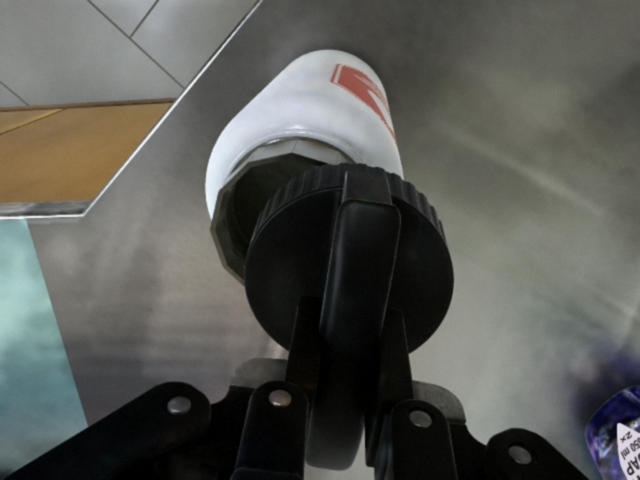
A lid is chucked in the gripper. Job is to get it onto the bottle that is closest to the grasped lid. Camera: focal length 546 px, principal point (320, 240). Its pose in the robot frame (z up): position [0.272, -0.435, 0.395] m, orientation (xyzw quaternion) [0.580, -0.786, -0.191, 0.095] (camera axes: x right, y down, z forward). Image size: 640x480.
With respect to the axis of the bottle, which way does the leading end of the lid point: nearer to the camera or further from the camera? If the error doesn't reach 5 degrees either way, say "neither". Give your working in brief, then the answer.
Leading end at (348, 254)
50 mm back along its center line: (346, 336)
If it were straight, that would be at (344, 334)
The difference has a component of 2.1 px further from the camera
At about 3.06 px/mm, that's 2.1 / 3.06 = 0.7 mm
Its rear end leans asin(0.7 / 50) = 1° that way, so its leading end points nearer to the camera
Answer: neither

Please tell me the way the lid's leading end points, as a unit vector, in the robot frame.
[0.02, 0.01, -1.00]

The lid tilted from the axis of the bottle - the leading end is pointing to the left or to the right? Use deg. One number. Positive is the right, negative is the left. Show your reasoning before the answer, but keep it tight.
Leading end at (348, 254)
50 mm back along its center line: (346, 336)
If it were straight, that would be at (344, 334)
The difference has a component of 2.4 px to the right
At about 3.64 px/mm, that's 2.4 / 3.64 = 0.7 mm
Its rear end leans asin(0.7 / 50) = 1° that way, so its leading end points to the left
Answer: -1

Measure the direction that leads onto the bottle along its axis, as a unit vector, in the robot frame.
[0.00, 0.00, -1.00]

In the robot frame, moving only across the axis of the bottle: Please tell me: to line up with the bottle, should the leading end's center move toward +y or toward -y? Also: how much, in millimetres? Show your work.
Move to the right ≈ -21.9 mm, along [-0.46, -0.89, 0.00]
Move further from the camera ≈ 0.8 mm, along [-0.89, 0.46, 0.00]
y: -21.9 × -0.89 + 0.8 × 0.46 = 19.9 mm
Answer: +y, 19.9 mm
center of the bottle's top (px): (292, 233)
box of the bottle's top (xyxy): [212, 154, 374, 304]
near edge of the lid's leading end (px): (367, 162)
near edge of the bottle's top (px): (304, 154)
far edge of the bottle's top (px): (281, 303)
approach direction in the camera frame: [0.07, -0.41, 0.91]
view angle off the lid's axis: 27 degrees
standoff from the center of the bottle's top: 11.4 mm
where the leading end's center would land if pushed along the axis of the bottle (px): (349, 241)
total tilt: 1 degree
